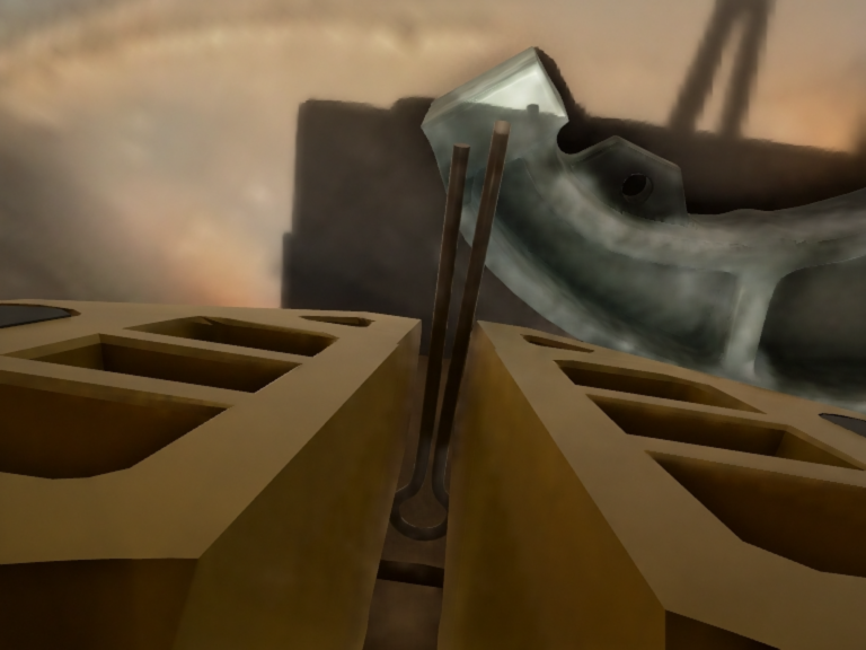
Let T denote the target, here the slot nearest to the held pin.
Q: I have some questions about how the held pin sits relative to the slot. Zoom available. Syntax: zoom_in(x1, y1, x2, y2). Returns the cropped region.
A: zoom_in(170, 240, 580, 650)
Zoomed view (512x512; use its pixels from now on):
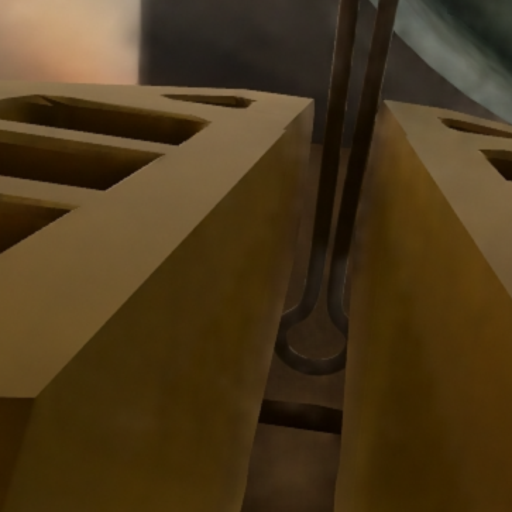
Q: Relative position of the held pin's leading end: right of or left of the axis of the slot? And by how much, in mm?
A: right, 0.3 mm
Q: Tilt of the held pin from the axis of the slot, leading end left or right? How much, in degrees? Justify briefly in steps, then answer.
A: Leading end at (310, 373)
30 mm back along its center line: (354, 89)
If it were straight, that would be at (349, 87)
The difference has a component of 4.9 px right
At about 12.86 px/mm, that's 4.9 / 12.86 = 0.4 mm
Its tail end leans asin(0.4 / 30) = 1° that way, so its leading end points left
=> left, 1 deg
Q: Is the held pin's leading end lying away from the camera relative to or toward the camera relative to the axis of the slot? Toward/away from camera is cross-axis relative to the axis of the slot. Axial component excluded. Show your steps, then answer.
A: Leading end at (310, 373), slot at (301, 415)
Gap along the axis ≈ 2.6 mm
Pushed straight in, it lands at (308, 393)
Its miss has a component of 22.7 px away from the camera
Scale that way ≈ 8.11 px/mm
Offset = 22.7 / 8.11 = 2.8 mm
=> away
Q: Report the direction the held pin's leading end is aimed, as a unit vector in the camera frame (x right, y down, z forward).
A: [-0.12, 0.87, 0.47]
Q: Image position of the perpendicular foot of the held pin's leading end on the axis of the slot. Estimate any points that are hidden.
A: (304, 395)
